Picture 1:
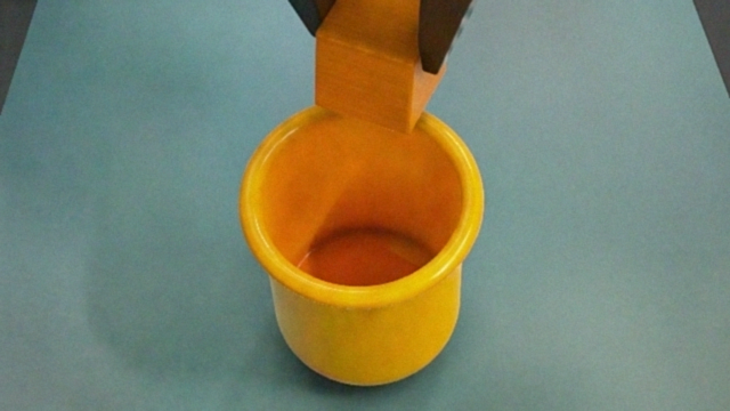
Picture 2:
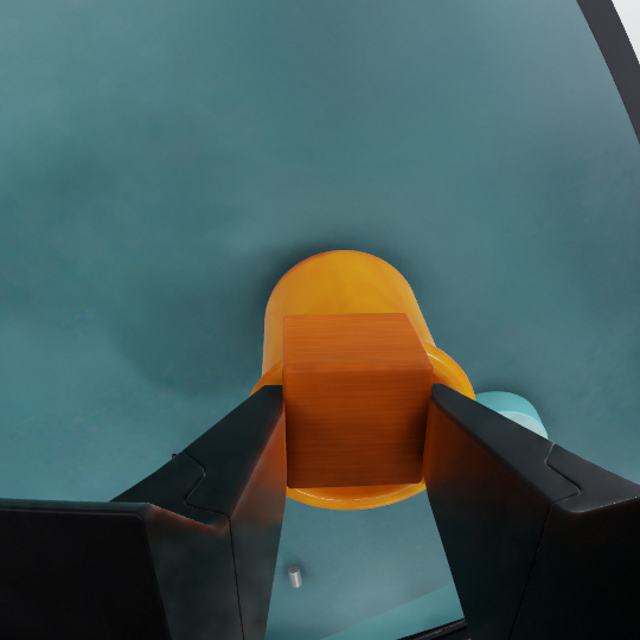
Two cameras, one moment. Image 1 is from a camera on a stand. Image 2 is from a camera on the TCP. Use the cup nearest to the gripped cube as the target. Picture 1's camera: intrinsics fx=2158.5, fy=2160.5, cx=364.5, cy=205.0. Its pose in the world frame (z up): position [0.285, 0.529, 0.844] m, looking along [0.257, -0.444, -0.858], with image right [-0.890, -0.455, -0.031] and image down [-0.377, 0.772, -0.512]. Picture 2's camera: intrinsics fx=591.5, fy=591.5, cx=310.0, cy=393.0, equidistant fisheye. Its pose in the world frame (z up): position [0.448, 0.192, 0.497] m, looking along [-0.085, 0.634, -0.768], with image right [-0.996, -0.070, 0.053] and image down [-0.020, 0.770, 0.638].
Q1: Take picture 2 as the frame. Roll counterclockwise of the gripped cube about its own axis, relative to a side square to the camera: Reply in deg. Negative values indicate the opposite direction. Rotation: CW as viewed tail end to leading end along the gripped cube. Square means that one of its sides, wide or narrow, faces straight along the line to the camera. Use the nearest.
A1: -11
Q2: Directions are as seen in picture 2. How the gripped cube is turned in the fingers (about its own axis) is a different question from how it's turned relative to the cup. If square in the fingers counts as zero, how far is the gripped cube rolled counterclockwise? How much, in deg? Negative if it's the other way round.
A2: 0
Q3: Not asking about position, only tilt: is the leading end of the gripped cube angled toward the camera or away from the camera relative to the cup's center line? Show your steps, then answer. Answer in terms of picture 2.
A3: If it were straight, the gripped cube would be seen about 38° from end-on
It's seen about 27° from end-on
Its tail end leans 38 - 27 = 11° toward the camera, so its leading end points away from the camera
So: away
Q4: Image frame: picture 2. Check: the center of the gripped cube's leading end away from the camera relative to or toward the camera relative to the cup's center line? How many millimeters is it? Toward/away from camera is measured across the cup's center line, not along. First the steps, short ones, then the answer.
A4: Picture 2: leading end at (344,367), cup at (361,437)
Picture 1: leading end at (380,88), cup at (360,195)
Let g be the gap along the axis, d the offset away from picture 2's camera, and s the offset to the right in picture 2
s ≈ -1.3 mm
In picture 2 it looks -15.1 mm out along the axis: 0.7 g + 0.71 d = -15.1
In picture 1 it looks 26.2 mm out along the axis: 0.52 g - 0.82 d - 0.24 s = 26.2
Solving: g = 6.4 mm, d = -27.5 mm
So: toward, 27.5 mm
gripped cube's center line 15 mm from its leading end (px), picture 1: (382,45)
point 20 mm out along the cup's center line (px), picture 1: (357,151)
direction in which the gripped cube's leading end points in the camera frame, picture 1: [-0.03, 0.66, 0.75]
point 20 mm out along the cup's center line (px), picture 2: (371,499)
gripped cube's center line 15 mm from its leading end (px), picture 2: (351,403)
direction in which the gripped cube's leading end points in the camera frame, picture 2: [-0.04, -0.48, 0.88]
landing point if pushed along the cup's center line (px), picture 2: (341,350)
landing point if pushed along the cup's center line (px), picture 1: (380,102)
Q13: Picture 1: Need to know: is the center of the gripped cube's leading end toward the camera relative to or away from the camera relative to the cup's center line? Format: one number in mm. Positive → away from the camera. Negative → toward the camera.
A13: 26.9
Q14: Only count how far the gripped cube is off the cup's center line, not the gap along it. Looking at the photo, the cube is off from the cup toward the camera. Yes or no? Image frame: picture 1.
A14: No
